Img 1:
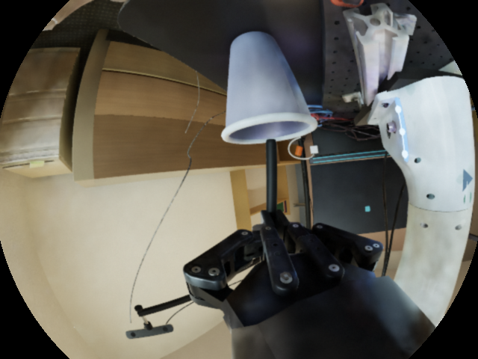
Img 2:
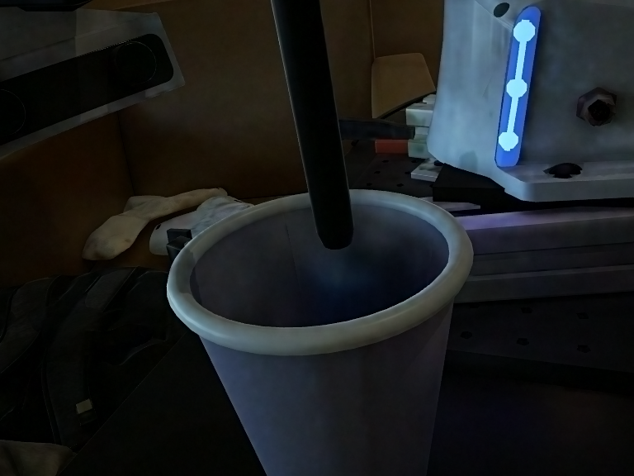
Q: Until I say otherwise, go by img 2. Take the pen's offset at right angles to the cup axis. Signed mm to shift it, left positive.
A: 6.3 mm

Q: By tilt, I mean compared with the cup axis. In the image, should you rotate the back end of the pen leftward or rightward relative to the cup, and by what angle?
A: Rightward, 2°

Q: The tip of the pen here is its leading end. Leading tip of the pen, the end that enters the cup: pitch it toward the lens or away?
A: Toward the lens

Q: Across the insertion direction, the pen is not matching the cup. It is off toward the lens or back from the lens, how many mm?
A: Toward the lens, 4.9 mm.
